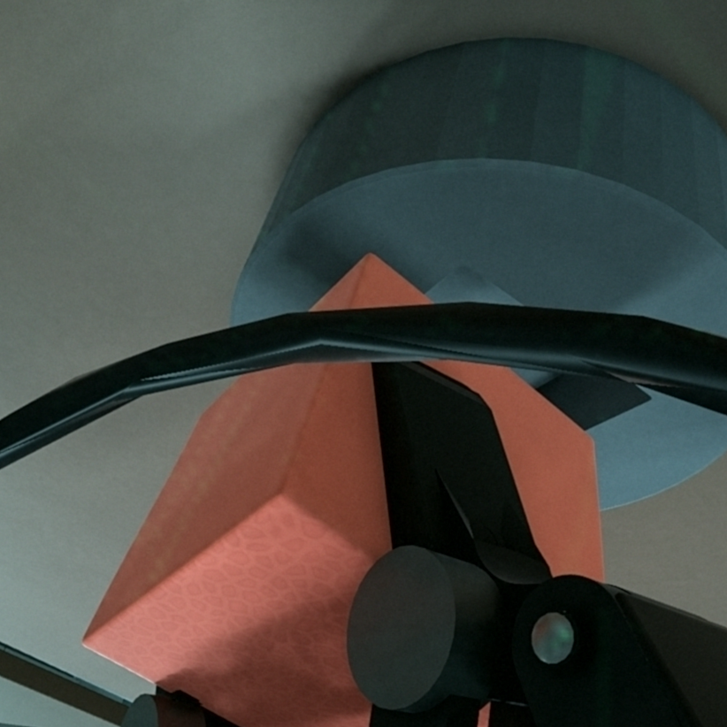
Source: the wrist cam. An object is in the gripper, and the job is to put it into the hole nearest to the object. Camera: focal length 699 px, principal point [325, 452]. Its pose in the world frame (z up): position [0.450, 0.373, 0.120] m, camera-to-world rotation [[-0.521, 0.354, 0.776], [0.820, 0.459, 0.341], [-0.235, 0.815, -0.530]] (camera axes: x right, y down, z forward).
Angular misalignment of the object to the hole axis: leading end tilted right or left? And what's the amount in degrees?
Left, 1.1°

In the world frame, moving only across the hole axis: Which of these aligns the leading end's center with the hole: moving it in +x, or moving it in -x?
+x

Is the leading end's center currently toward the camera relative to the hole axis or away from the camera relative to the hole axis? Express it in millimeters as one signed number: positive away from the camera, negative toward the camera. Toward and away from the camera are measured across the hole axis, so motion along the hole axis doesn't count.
-22.0

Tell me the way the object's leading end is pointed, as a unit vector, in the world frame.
[0.18, 0.10, -0.98]

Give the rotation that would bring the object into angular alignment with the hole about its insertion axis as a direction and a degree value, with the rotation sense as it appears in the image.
anticlockwise 3.4 deg

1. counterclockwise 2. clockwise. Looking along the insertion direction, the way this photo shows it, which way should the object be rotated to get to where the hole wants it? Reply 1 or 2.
1

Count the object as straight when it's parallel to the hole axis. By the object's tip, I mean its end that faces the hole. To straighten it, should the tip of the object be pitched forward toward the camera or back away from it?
The tip should be pitched forward toward the camera.

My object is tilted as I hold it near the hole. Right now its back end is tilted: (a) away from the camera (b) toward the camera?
b

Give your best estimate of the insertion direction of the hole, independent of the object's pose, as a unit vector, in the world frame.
[0.00, 0.00, -1.00]
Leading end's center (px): [384, 426]
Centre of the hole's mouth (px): [473, 390]
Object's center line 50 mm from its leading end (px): [337, 626]
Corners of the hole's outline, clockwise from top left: [316, 383], [464, 259], [654, 398], [478, 480]
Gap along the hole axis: 32.3 mm
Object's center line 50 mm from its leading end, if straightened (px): [330, 650]
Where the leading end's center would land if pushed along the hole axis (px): [410, 319]
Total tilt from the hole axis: 12.1°
